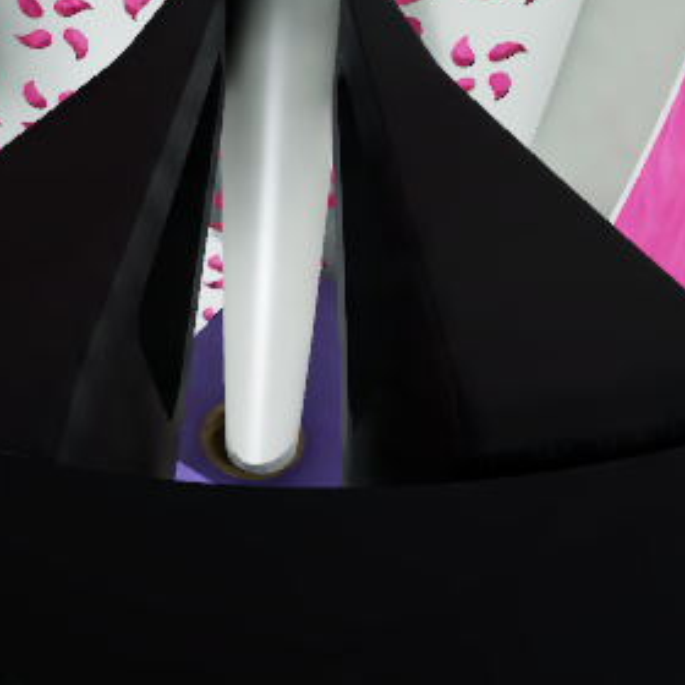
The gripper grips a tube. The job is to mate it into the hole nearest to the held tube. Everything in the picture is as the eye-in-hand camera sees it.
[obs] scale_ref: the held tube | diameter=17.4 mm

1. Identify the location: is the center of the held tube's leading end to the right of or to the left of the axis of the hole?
right
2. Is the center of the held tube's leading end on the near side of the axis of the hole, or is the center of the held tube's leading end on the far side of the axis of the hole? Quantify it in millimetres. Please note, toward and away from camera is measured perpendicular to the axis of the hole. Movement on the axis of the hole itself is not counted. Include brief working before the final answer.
Leading end at (261, 445), hole at (252, 437)
Gap along the axis ≈ 1.3 mm
Pushed straight in, it lands at (260, 447)
Its miss has a component of 8.2 px to the near side
Scale that way ≈ 3.22 px/mm
Offset = 8.2 / 3.22 = 2.5 mm
Answer: near side, 2.5 mm
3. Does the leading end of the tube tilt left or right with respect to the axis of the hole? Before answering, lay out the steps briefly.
Leading end at (261, 445)
50 mm back along its center line: (266, 351)
If it were straight, that would be at (286, 353)
The difference has a component of 19.1 px left
At about 4.84 px/mm, that's 19.1 / 4.84 = 3.9 mm
Its back end leans asin(3.9 / 50) = 4° that way, so its leading end points right
Answer: right
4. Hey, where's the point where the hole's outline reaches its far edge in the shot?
(261, 404)
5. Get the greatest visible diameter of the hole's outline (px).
86 px
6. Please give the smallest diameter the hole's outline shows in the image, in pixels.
69 px
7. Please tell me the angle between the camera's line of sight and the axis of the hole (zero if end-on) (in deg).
25°
